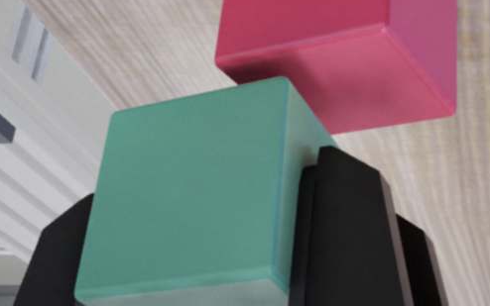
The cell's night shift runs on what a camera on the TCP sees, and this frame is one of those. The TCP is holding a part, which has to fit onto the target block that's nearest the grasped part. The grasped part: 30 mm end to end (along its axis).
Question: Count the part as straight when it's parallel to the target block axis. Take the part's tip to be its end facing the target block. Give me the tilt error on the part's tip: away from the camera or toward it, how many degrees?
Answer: Away from the camera, 7°

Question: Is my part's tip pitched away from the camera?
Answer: Yes.

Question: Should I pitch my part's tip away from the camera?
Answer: No.

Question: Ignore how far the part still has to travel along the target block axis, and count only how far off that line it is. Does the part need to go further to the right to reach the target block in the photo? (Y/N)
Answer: Y

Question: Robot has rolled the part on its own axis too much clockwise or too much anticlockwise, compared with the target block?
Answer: clockwise

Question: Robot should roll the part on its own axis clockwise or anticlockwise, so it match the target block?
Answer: anticlockwise

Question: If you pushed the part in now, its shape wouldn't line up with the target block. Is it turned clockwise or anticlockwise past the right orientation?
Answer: It's turned clockwise past it.

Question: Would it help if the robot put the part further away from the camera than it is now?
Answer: No

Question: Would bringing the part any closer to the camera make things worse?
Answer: No

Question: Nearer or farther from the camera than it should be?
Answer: farther
